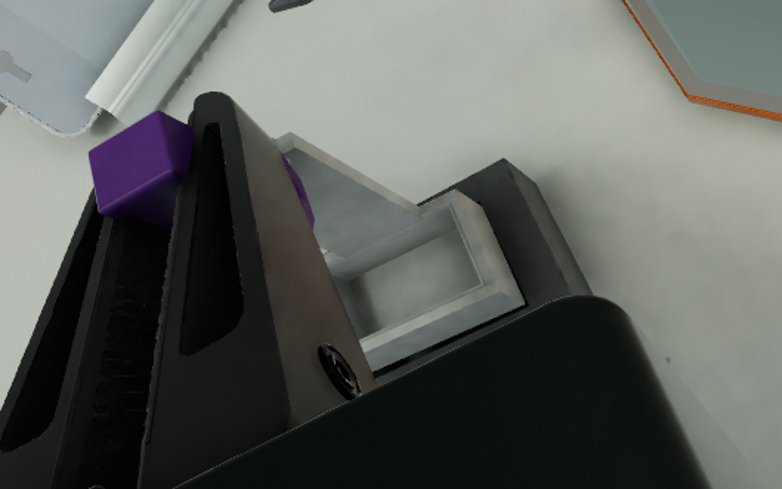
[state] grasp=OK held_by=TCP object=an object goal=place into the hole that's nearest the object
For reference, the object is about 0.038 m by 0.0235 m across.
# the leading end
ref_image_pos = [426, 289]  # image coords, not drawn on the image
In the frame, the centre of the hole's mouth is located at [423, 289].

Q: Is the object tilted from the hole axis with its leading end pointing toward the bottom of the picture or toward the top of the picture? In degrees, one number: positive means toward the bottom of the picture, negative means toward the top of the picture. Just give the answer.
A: 0
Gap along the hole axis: 2.8 mm
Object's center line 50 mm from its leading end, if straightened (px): [315, 240]
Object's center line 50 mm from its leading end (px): [318, 243]
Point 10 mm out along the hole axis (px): [405, 281]
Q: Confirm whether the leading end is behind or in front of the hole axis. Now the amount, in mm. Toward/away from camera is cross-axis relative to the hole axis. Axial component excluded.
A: In front, 1.9 mm
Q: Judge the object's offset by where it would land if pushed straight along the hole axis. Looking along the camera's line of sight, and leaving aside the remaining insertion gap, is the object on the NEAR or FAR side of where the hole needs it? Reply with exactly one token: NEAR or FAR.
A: NEAR
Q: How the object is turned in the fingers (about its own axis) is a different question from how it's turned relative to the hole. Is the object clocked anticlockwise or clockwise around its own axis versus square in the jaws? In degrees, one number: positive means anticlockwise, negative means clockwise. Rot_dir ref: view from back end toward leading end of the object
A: -2
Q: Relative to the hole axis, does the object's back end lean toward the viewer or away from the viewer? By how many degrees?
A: Toward, 1°
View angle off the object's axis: 24°
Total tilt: 1°
